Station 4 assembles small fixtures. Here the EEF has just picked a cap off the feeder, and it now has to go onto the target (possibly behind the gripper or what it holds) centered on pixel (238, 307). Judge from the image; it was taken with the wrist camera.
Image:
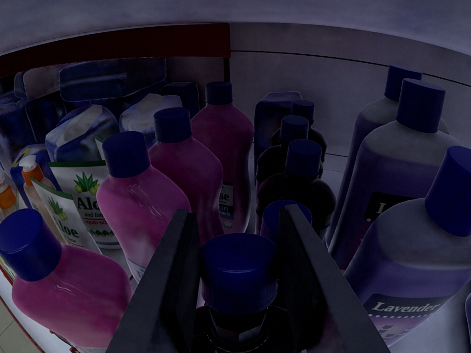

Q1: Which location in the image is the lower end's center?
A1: (239, 289)
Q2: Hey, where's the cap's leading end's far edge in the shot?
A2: (239, 268)
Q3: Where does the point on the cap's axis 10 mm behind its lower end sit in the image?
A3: (238, 269)
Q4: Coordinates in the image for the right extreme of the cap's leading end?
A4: (276, 288)
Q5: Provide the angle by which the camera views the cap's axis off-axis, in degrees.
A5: 49
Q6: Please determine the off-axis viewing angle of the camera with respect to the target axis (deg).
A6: 24
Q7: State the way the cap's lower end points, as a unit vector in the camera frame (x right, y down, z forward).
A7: [0.04, 0.99, 0.10]
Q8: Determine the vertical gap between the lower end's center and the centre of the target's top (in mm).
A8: 7.6
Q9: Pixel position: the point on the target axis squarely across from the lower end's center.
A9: (238, 299)
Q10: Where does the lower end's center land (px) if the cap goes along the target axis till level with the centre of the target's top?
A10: (239, 298)
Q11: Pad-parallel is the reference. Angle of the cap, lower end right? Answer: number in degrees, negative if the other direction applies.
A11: 0
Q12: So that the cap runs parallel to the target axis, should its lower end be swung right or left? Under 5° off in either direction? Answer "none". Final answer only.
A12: none
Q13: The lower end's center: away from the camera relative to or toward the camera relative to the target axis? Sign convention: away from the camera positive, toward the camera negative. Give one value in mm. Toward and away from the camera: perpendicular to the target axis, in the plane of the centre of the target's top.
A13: 4.2
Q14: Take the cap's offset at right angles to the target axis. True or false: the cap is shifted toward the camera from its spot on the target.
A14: False
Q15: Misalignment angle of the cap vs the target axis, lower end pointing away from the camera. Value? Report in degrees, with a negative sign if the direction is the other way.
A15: -21
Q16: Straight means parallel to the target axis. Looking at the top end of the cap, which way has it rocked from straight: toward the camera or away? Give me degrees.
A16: Away from the camera, 21°
